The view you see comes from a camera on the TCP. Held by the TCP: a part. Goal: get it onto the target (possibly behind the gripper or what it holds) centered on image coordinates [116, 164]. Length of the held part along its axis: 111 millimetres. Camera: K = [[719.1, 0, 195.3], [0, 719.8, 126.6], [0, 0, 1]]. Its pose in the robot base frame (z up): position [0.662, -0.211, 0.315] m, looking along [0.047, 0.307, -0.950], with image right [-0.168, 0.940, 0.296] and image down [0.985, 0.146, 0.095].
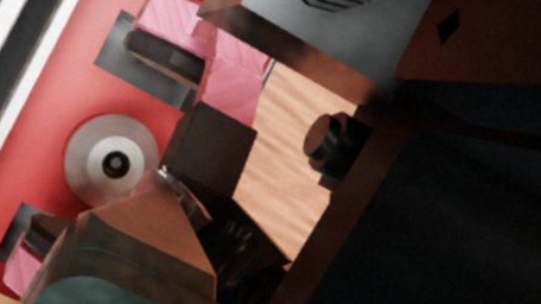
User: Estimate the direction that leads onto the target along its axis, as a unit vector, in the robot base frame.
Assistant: [0.00, 0.00, -1.00]
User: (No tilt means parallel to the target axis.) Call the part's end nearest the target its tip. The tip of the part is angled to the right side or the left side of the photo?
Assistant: It is angled to the right side.
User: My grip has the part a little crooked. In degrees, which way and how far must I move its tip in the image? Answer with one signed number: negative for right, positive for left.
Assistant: 5.8°
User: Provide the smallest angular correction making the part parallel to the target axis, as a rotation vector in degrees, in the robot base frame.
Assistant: [-6, -1, 0]
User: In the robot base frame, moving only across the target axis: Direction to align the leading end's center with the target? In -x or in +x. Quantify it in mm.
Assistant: 6.4 mm +x
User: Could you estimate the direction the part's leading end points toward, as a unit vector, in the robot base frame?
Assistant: [-0.02, 0.10, -0.99]
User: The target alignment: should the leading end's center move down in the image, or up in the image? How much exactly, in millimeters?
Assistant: 5.9 mm down
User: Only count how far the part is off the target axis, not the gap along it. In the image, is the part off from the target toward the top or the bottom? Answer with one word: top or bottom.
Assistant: top
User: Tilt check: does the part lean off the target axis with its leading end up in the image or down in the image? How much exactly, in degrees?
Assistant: 0.4° up
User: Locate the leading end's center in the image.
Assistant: (128,151)
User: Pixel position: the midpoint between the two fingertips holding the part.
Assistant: (176,209)
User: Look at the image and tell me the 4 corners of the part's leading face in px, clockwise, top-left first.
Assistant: (171,10), (220,37), (86,291), (35,268)
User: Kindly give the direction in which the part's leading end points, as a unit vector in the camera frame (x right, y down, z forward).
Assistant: [-0.20, -0.10, 0.97]
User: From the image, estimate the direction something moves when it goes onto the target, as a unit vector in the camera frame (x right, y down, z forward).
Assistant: [-0.30, -0.10, 0.95]
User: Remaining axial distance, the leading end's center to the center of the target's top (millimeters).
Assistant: Unclear from nearly end-on: roughly 0 to 23 mm. A side view would settle it.
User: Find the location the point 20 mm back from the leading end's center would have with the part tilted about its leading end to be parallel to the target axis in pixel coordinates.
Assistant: (140,159)
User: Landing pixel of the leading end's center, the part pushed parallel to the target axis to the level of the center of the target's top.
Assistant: (124,149)
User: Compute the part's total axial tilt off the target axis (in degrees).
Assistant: 5.8
